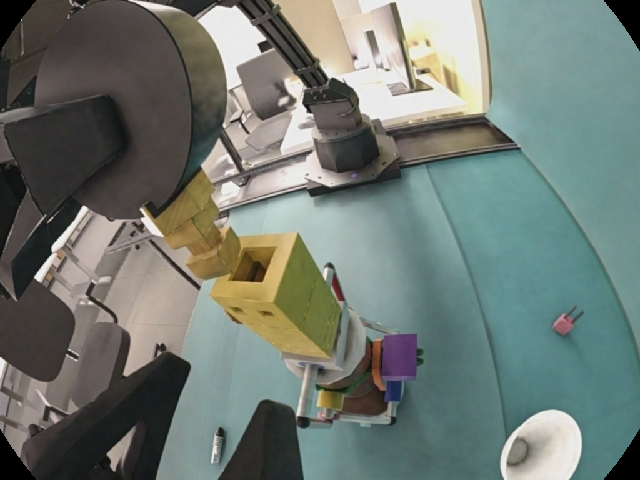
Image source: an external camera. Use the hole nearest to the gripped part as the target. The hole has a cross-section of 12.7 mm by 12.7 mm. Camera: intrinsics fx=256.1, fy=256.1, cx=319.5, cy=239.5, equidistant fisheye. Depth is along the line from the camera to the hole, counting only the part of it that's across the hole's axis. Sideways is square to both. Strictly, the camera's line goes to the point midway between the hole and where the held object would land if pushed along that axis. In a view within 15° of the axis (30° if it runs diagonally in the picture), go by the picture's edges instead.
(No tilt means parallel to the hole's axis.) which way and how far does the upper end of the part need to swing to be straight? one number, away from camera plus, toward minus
-7°
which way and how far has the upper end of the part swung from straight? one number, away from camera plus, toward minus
+7°
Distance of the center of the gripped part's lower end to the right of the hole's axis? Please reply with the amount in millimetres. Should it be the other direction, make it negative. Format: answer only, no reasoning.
-7
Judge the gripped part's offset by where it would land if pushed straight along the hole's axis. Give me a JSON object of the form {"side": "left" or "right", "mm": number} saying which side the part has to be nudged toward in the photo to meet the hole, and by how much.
{"side": "right", "mm": 7}
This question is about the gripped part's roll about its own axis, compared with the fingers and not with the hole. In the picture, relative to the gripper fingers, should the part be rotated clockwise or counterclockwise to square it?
It should be rotated clockwise.
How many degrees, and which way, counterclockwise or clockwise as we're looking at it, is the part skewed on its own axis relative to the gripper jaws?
8 degrees counterclockwise
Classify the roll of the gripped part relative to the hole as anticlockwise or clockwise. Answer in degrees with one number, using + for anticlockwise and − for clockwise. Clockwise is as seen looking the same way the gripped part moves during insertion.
+15
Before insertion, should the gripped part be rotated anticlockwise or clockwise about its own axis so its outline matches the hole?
Clockwise
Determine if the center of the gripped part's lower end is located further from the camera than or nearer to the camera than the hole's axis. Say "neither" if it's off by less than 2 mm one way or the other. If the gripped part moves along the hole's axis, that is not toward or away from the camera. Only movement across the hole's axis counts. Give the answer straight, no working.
Nearer
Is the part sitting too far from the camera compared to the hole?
No
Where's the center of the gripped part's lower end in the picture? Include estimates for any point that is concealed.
(223, 264)
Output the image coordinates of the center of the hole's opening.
(252, 264)
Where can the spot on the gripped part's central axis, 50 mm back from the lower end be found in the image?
(119, 111)
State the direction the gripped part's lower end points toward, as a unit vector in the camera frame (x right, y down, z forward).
[0.35, 0.72, 0.59]
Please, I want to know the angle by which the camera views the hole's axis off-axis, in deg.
50°
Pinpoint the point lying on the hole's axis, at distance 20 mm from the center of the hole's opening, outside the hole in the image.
(217, 220)
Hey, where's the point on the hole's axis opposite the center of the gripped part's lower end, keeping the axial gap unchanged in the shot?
(237, 246)
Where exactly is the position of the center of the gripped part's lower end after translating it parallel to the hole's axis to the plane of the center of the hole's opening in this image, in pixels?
(240, 282)
